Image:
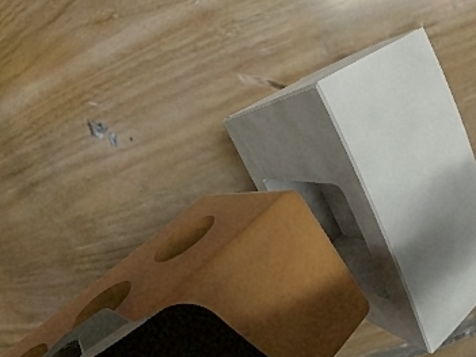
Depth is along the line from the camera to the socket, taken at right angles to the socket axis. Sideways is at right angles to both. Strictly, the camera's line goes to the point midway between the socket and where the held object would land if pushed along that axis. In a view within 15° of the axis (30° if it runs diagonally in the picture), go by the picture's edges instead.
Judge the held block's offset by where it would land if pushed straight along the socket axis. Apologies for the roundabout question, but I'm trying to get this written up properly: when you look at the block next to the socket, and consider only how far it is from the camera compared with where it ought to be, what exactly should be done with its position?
Move it farther from the camera

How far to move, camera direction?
14.0 mm away from the camera.

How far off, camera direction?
14.0 mm too close to the camera.

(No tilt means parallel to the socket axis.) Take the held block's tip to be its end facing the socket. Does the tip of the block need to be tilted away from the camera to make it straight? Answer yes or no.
no

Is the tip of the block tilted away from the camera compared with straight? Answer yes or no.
yes

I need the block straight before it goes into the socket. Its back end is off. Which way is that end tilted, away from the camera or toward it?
Toward the camera.

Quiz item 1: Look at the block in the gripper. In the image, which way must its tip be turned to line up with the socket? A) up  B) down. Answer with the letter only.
B

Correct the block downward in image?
Yes

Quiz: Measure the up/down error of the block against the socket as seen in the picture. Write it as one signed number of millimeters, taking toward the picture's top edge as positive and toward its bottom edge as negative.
+4.4 mm
